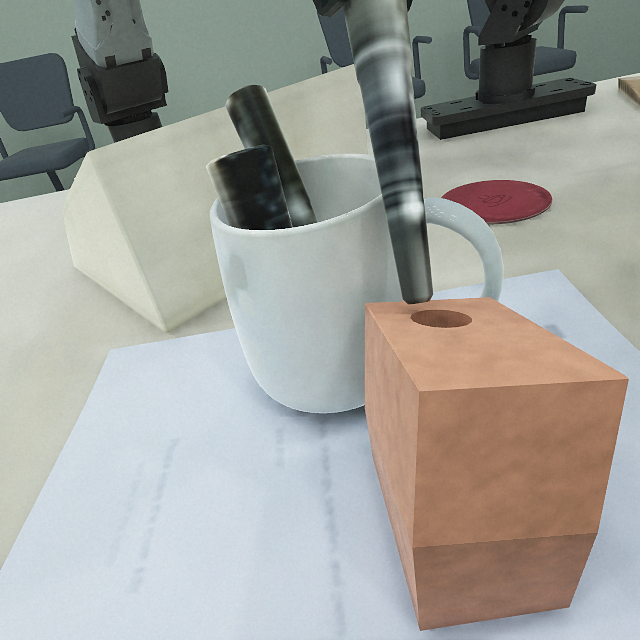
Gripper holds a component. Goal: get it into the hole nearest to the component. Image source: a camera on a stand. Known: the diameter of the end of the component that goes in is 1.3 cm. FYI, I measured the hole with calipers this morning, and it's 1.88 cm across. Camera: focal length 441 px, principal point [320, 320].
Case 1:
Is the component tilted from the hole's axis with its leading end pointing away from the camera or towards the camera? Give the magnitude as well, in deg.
12.7° towards
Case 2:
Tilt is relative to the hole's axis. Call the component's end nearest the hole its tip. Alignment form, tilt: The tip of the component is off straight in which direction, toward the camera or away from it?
The tip is off straight by 12.7° toward the camera.
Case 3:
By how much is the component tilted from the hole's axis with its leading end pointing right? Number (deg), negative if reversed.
10.8
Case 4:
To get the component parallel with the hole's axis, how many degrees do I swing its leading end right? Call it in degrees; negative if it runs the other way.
-10.8
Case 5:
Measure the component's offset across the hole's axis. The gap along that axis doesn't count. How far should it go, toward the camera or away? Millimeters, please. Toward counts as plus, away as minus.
+3 mm
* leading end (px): [418, 302]
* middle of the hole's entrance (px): [440, 318]
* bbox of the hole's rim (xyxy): [410, 309, 472, 327]
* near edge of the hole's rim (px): [441, 327]
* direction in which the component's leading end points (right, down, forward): [0.16, 0.99, 0.05]
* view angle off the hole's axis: 72.6°
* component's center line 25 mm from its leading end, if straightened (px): [421, 224]
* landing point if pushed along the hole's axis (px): [418, 314]
